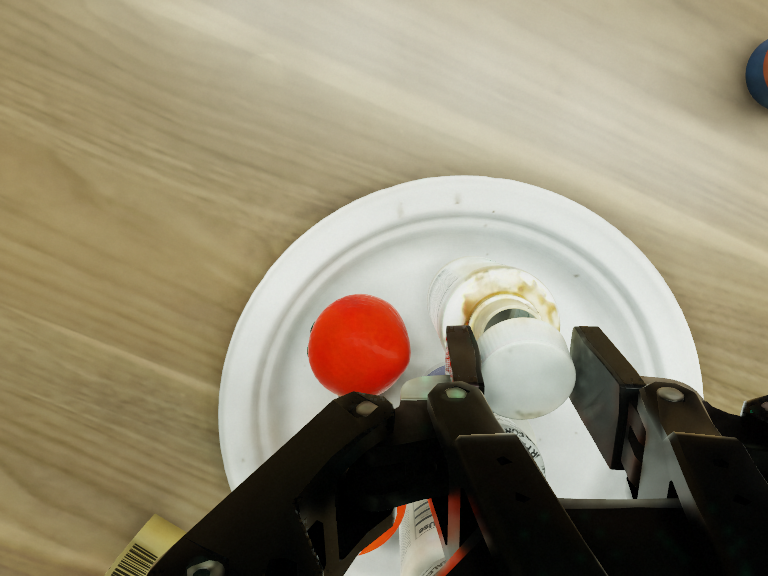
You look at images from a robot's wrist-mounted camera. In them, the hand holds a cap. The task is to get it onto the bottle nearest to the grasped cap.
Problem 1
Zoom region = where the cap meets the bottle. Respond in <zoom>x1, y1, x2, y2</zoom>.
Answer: <zoom>420, 270, 580, 430</zoom>
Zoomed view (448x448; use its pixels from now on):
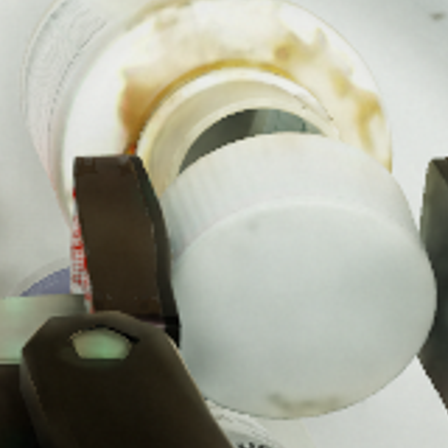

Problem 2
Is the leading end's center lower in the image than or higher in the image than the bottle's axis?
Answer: Lower

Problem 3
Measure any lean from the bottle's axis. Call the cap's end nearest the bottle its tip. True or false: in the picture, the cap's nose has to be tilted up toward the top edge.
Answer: False

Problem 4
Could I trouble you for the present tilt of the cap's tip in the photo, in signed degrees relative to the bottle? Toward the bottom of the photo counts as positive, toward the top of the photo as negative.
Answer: -22°

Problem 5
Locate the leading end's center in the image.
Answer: (276, 245)

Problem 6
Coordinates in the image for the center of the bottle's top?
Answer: (261, 191)

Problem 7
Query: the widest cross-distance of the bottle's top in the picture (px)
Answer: 191

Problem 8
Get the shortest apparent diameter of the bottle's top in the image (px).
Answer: 185

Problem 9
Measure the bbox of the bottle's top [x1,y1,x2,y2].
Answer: [166, 99, 356, 284]

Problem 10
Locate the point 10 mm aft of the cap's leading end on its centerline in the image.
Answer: (295, 307)

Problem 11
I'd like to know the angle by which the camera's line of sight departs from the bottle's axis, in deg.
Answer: 16

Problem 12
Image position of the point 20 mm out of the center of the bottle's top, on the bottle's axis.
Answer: (302, 231)

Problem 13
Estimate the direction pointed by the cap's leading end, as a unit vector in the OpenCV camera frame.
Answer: [0.01, -0.49, 0.87]

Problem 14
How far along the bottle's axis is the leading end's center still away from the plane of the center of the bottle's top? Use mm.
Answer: 20.8 mm

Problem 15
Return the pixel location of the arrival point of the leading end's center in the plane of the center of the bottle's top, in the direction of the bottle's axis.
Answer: (236, 202)
